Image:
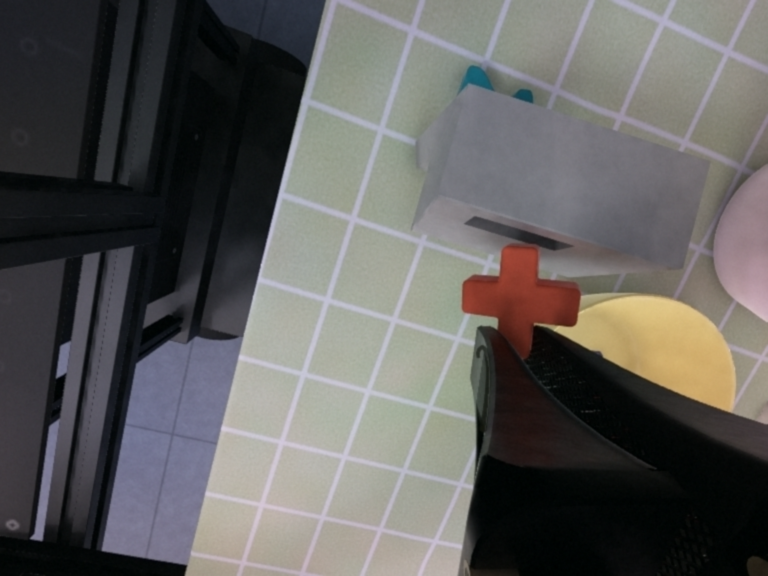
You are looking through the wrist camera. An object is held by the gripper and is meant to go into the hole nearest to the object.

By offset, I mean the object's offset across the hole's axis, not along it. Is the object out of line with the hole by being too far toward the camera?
Yes
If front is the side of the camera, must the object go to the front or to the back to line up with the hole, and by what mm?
To the back, 4.6 mm.
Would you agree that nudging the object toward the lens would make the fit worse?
Yes
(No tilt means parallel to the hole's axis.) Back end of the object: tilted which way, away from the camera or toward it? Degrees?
Away from the camera, 18°
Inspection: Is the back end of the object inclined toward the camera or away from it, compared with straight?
The back end is inclined 18° away from the camera.
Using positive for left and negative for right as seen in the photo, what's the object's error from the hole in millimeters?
-2.1 mm
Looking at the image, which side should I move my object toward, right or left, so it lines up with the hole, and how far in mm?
Left, 2.1 mm
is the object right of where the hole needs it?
yes
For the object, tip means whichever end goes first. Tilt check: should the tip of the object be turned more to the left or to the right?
right
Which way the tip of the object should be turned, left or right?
It should be turned to the right.
